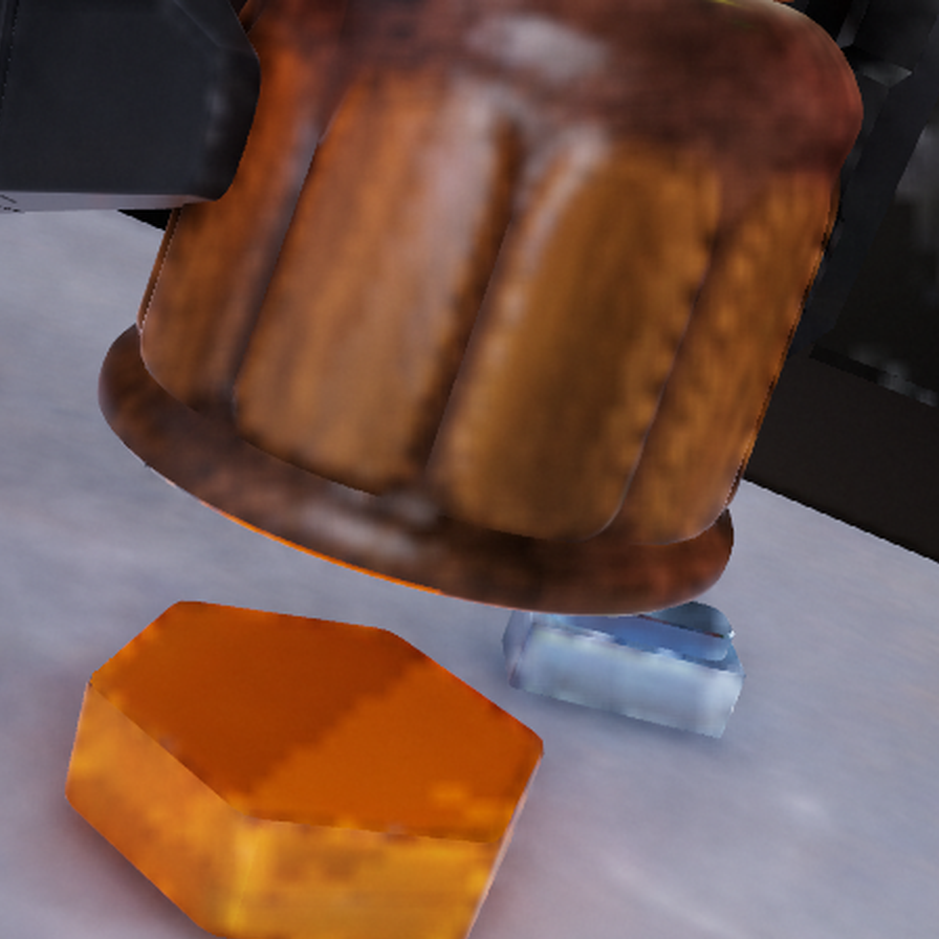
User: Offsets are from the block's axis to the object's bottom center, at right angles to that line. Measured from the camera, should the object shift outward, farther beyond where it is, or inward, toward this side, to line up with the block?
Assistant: Outward
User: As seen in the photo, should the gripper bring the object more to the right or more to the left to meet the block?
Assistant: It should bring it more to the left.
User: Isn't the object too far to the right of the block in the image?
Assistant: Yes
